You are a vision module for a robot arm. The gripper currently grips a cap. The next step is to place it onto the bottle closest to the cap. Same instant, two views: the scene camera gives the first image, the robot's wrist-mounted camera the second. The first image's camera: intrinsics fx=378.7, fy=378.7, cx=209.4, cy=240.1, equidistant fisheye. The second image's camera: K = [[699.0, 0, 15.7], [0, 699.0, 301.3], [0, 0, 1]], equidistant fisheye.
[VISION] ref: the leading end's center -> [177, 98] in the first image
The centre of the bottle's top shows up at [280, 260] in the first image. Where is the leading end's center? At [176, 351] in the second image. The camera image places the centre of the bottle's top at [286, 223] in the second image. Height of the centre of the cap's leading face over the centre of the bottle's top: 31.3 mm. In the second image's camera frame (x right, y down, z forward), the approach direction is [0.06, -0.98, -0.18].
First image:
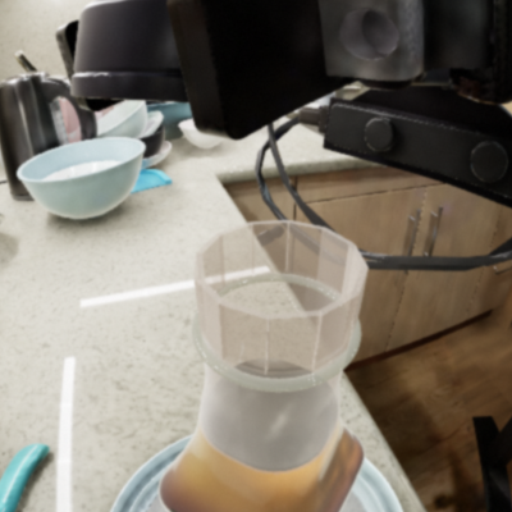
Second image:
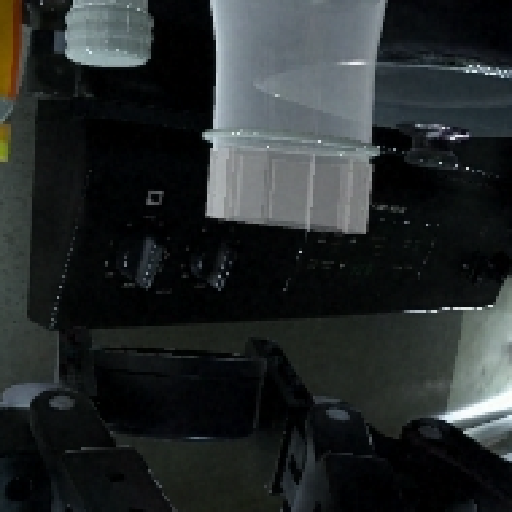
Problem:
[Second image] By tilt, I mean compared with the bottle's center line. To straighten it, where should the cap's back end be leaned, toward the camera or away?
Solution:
It should be leaned away from the camera.
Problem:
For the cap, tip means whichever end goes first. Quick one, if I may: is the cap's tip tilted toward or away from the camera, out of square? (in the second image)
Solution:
Away
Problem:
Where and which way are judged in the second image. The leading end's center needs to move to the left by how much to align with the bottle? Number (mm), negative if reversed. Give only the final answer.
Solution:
-21.6
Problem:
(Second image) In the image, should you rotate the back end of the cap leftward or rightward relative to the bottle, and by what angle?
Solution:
Leftward, 3.4°
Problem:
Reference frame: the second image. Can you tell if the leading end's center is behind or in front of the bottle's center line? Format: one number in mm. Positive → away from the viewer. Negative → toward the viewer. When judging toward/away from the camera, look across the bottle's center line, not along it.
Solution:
1.4
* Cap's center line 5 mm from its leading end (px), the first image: [179, 73]
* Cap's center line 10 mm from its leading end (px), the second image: [172, 395]
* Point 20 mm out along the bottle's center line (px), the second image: [276, 314]
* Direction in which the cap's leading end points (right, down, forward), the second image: [0.06, -1.00, 0.01]
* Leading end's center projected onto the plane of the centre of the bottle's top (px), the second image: [189, 213]
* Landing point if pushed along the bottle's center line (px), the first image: [191, 237]
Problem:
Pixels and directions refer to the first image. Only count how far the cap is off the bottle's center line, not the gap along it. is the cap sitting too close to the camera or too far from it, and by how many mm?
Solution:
too far from the camera, 10.7 mm
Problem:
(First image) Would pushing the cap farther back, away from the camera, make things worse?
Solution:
Yes
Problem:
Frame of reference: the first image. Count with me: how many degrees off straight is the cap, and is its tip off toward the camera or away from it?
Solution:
7.2 degrees, toward the camera.
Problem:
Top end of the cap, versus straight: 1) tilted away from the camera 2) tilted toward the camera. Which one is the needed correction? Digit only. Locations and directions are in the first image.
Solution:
2
